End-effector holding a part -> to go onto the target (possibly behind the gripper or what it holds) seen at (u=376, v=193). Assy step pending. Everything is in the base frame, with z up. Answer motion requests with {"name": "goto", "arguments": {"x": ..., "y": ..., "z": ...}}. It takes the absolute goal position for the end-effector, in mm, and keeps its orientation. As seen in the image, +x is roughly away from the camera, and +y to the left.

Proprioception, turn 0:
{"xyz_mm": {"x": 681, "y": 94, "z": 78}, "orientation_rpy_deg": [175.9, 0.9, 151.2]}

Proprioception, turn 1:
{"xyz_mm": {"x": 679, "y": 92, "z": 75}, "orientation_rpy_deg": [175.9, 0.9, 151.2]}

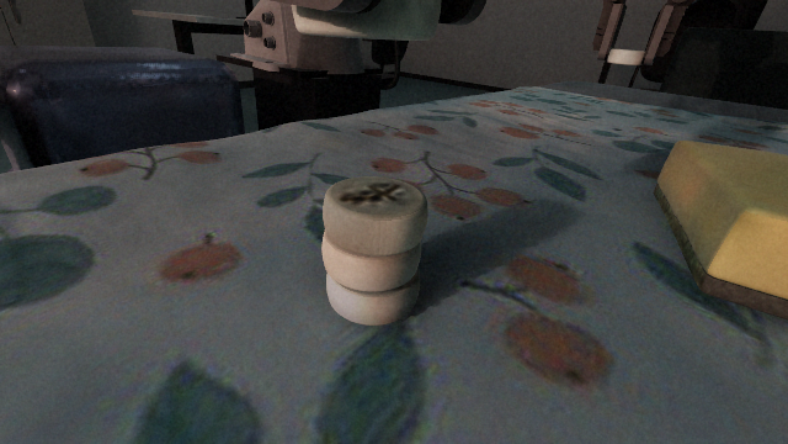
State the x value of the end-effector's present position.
679 mm
